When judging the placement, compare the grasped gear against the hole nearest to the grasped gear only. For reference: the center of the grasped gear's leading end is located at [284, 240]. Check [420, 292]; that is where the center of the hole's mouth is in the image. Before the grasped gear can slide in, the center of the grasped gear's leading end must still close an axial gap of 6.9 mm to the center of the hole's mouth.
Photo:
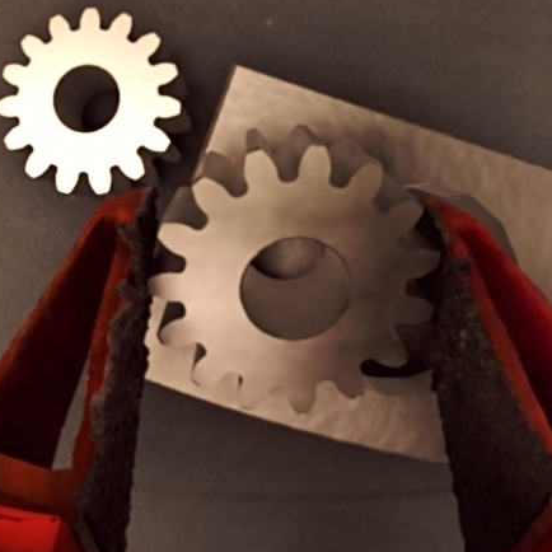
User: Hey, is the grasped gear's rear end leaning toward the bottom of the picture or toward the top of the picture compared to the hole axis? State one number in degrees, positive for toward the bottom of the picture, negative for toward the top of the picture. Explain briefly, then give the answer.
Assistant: Leading end at [284, 240]
20 mm back along its center line: [293, 277]
If it were straight, that would be at [294, 244]
The difference has a component of 33.2 px toward the bottom of the picture
At about 6.65 px/mm, that's 33.2 / 6.65 = 5.0 mm
Its rear end leans asin(5.0 / 20) = 14° that way, so its leading end points toward the top of the picture
Answer: 14
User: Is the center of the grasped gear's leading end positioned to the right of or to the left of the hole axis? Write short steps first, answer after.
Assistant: Leading end at [284, 240], hole at [420, 292]
Gap along the axis ≈ 6.9 mm
Pushed straight in, it lands at [282, 238]
Its miss has a component of 138.2 px left
Scale that way ≈ 5.11 px/mm
Offset = 138.2 / 5.11 = 27.0 mm
Answer: left
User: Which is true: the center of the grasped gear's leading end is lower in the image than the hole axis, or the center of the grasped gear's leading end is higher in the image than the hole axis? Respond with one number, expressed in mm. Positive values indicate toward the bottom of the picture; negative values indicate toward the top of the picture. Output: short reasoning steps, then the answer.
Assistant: Leading end at [284, 240], hole at [420, 292]
Gap along the axis ≈ 6.9 mm
Pushed straight in, it lands at [282, 238]
Its miss has a component of 59.9 px toward the top of the picture
Scale that way ≈ 5.1 px/mm
Offset = 59.9 / 5.1 = 11.7 mm
Answer: -11.7
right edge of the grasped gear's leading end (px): [400, 236]
